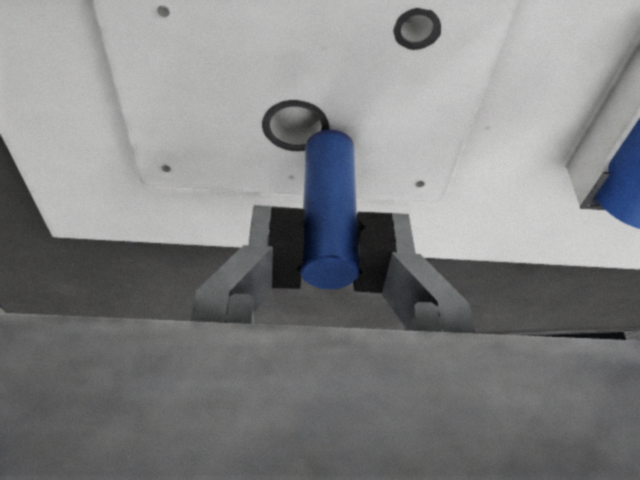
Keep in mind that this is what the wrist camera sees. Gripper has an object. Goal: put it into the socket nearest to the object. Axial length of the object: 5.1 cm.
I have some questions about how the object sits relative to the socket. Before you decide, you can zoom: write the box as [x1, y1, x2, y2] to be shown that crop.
[190, 80, 450, 340]
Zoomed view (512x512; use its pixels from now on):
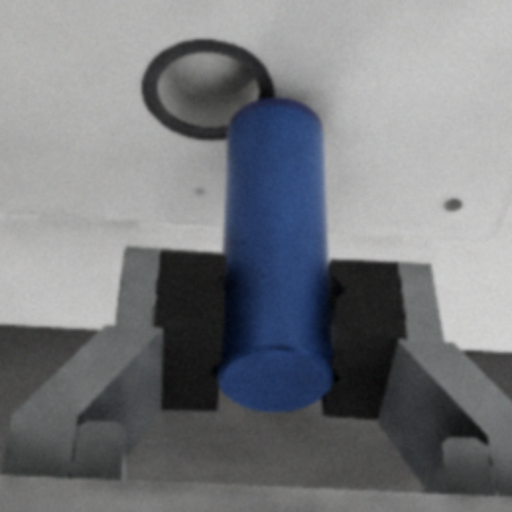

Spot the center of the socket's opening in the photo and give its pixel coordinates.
(208, 92)

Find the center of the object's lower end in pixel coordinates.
(275, 132)

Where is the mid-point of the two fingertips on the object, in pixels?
(273, 279)

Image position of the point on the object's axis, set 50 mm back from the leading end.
(275, 379)

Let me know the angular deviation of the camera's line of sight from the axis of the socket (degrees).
42°

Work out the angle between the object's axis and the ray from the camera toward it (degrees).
43°

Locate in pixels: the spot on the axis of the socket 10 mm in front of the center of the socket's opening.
(205, 135)

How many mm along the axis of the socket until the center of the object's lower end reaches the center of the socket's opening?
3.0 mm

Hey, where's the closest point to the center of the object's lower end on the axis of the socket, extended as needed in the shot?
(207, 104)

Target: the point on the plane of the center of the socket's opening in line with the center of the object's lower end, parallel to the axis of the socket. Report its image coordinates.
(275, 119)

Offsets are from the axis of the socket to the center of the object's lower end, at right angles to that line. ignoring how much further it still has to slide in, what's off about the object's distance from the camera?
it's too far

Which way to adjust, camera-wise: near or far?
Near.

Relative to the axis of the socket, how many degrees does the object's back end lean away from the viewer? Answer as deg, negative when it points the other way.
-1

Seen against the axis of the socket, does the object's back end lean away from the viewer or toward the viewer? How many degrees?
Toward, 1°
